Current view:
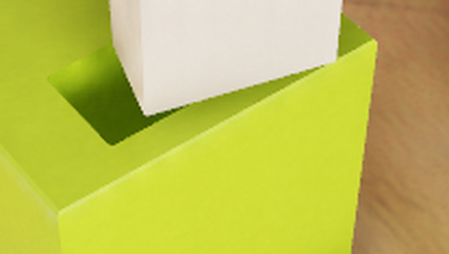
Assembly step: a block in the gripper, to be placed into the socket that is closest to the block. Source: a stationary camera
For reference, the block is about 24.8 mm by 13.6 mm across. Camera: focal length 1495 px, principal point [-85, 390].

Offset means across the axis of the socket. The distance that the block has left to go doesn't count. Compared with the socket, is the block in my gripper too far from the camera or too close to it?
It's too far from the camera.

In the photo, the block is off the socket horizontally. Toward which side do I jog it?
The left side

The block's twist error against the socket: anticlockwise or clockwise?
The twist error is clockwise.

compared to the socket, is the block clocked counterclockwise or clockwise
clockwise

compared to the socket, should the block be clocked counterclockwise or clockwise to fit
counterclockwise
